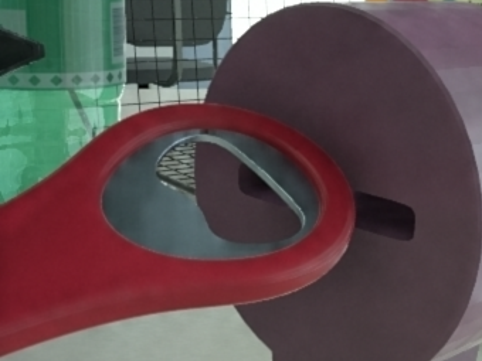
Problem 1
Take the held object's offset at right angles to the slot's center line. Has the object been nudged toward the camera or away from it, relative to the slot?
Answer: Toward it

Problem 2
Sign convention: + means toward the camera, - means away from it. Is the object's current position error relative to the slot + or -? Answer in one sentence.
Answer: The error is +.

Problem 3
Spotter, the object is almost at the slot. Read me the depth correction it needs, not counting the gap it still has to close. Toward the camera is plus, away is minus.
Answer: -5.4 mm

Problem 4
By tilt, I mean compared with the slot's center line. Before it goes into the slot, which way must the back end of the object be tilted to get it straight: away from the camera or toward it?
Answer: The back end must be tilted 6° toward the camera.

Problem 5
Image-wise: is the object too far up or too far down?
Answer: Too far up

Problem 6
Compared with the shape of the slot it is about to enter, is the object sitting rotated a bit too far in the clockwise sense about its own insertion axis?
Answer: Yes

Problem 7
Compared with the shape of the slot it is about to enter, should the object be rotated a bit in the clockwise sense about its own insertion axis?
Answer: No

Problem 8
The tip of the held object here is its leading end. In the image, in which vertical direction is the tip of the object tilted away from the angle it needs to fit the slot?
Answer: Up

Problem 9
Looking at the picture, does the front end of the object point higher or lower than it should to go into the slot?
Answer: higher

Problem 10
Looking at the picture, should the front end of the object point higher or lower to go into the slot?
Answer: lower
